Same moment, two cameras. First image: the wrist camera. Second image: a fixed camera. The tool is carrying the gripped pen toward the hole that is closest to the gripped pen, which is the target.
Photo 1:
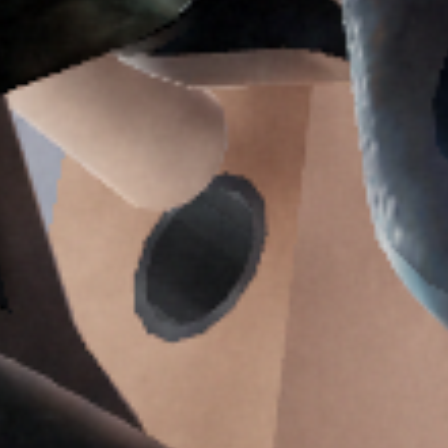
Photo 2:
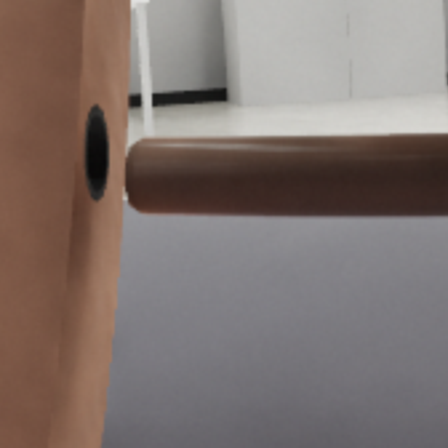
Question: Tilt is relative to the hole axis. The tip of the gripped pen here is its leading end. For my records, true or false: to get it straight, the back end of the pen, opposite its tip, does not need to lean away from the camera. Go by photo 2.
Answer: False
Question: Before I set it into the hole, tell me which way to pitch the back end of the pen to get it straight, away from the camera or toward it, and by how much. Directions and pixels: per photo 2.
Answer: Away from the camera by 3°
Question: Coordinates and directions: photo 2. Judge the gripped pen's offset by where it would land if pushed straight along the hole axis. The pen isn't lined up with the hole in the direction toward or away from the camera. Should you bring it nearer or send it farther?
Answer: Farther
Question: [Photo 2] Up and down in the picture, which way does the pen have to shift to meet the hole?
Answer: Up
